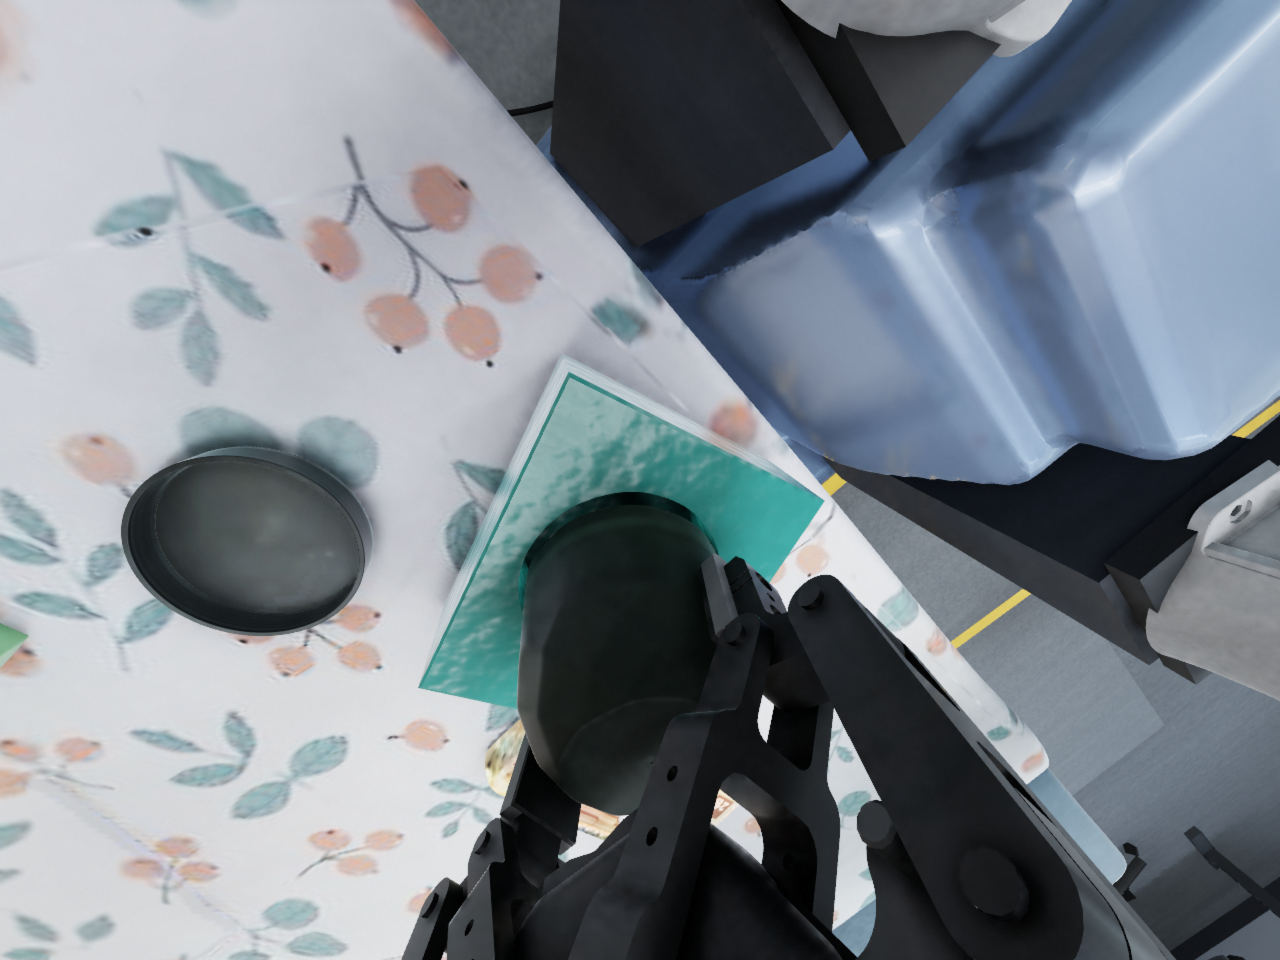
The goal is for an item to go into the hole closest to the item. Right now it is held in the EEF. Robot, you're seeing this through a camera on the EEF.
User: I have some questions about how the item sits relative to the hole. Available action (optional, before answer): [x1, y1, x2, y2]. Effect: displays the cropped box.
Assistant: [450, 380, 890, 820]
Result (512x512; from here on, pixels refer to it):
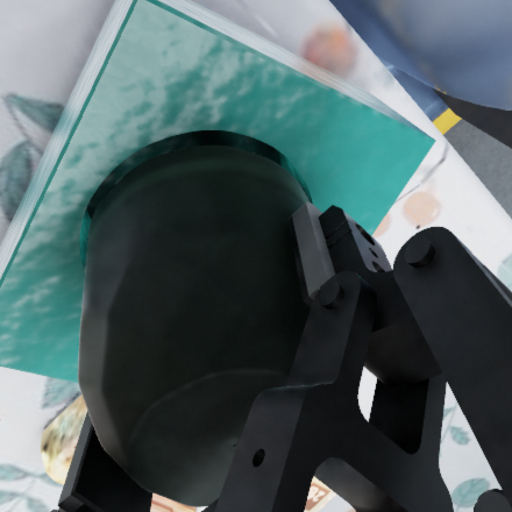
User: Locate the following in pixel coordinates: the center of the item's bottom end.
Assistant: (204,246)
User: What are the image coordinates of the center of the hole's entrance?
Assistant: (201,239)
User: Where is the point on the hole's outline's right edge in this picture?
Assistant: (313,204)
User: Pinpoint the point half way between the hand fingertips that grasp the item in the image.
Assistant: (221,315)
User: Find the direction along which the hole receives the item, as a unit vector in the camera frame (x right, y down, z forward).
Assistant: [-0.20, -0.37, 0.91]
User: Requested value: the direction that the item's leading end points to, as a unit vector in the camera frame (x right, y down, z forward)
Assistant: [-0.12, -0.43, 0.90]
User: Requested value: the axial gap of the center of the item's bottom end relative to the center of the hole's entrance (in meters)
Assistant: 0.0046
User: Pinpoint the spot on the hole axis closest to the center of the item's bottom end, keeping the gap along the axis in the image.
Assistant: (204,247)
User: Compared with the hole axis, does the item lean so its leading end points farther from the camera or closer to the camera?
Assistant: closer
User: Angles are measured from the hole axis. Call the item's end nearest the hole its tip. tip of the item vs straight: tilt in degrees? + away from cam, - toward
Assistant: -2°
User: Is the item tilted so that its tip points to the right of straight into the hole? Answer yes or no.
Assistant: yes
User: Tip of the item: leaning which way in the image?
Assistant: Right
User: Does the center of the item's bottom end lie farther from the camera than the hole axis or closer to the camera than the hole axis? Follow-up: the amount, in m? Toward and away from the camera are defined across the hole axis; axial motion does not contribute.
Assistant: 0.0003 m closer
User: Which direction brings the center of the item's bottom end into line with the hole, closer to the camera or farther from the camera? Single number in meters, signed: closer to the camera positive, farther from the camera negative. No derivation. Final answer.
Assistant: -0.0003
